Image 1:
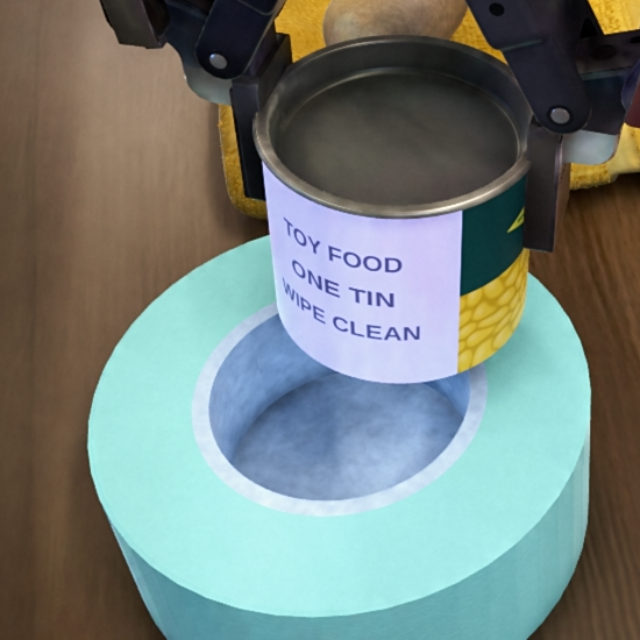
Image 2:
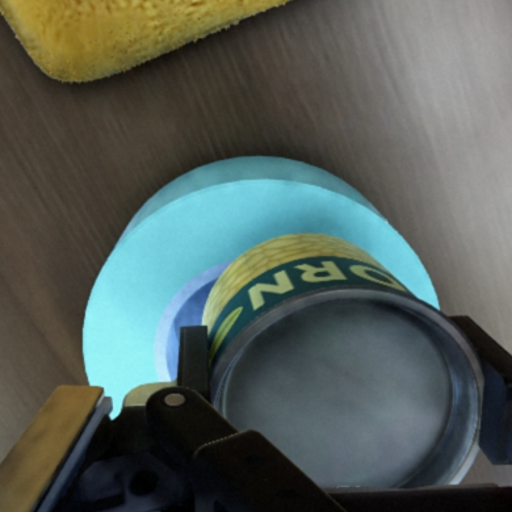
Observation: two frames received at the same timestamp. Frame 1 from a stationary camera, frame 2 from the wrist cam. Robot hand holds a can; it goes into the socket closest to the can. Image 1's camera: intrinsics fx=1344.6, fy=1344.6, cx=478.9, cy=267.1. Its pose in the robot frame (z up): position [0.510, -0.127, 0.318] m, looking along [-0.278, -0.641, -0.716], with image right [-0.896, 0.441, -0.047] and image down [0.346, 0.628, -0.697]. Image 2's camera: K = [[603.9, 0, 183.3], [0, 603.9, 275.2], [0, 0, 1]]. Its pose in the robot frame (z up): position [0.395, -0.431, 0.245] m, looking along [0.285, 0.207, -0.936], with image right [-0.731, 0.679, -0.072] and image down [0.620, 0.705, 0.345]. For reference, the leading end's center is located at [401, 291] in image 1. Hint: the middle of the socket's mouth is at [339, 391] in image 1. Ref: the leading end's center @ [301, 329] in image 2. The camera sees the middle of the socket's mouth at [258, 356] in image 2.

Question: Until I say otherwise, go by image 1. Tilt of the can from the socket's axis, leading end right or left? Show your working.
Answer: Leading end at [401, 291]
50 mm back along its center line: [399, 138]
If it were straight, that would be at [382, 142]
The difference has a component of 17.8 px right
At about 4.34 px/mm, that's 17.8 / 4.34 = 4.1 mm
Its rear end leans asin(4.1 / 50) = 5° that way, so its leading end points left
Answer: Left

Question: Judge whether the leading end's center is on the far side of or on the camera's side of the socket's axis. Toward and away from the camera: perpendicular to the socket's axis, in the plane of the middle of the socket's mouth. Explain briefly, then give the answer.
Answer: Image 1: leading end at [401, 291], socket at [339, 391]
Image 2: leading end at [301, 329], socket at [258, 356]
Let g be the gap along the axis, d the offset away from image 1's camera, and s the offset to the right in image 1
s ≈ 19.8 mm
In image 1 it looks 22.0 mm out along the axis: 0.64 g + 0.77 d - 0.03 s = 22.0
In image 2 it looks -7.6 mm out along the axis: 0.47 g - 0.83 d - 0.3 s = -7.6
Solving: g = 19.6 mm, d = 13.1 mm
Answer: Far side
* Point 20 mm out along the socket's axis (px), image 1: [330, 340]
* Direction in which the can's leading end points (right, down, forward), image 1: [-0.03, 0.72, 0.70]
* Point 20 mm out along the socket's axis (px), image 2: [261, 385]
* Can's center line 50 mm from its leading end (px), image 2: [338, 409]
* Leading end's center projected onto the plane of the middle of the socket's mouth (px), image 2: [294, 305]
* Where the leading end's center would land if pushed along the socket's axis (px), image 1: [408, 341]

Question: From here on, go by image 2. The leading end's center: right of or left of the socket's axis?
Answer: Right

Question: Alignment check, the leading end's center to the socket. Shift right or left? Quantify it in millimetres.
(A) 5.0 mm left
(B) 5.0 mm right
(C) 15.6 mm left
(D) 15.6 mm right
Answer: C

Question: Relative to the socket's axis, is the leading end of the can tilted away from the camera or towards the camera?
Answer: Away

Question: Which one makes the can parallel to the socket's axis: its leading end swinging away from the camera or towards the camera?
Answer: Towards

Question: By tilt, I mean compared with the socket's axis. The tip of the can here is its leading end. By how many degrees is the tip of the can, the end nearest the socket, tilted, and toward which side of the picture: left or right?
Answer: 4° to the left

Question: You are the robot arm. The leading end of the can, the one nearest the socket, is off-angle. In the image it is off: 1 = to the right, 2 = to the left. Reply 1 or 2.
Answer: 2
